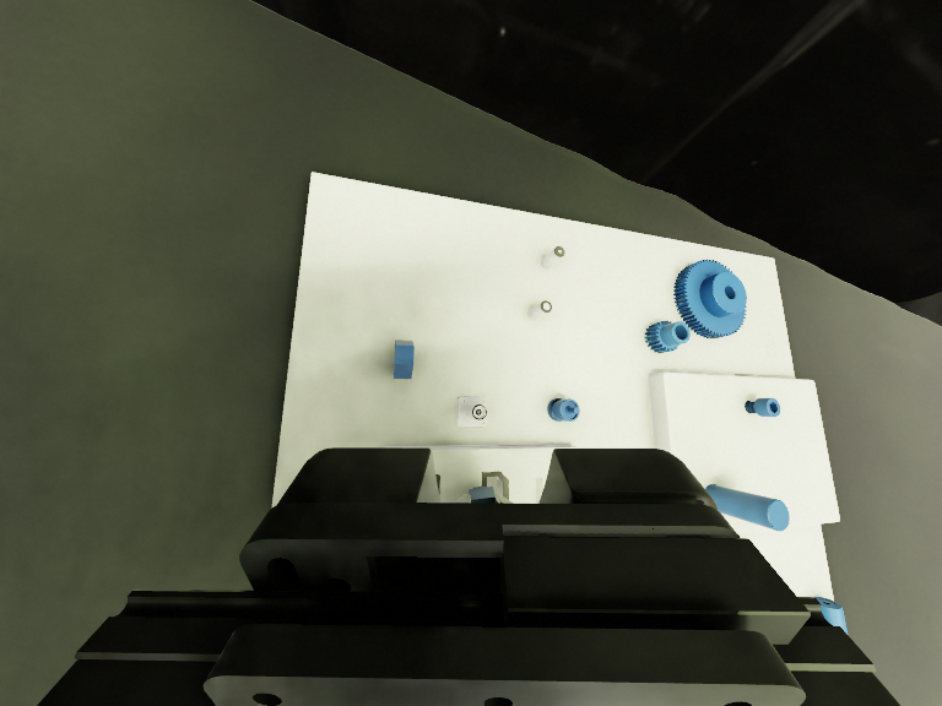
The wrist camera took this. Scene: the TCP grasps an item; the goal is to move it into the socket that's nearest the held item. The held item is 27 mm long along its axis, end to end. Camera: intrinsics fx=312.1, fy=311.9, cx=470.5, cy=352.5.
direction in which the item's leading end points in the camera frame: [0.00, 0.13, 0.99]
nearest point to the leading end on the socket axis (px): [498, 496]

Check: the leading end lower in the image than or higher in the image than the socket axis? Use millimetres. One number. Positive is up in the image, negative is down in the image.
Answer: -3

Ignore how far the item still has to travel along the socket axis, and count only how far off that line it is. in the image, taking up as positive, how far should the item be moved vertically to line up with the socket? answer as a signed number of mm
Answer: +3 mm
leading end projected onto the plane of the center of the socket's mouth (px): [480, 500]
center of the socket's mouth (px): [495, 494]
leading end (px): [482, 502]
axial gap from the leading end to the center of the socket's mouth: 4 mm

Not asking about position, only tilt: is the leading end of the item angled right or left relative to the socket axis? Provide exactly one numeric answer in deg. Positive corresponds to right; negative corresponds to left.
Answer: +15
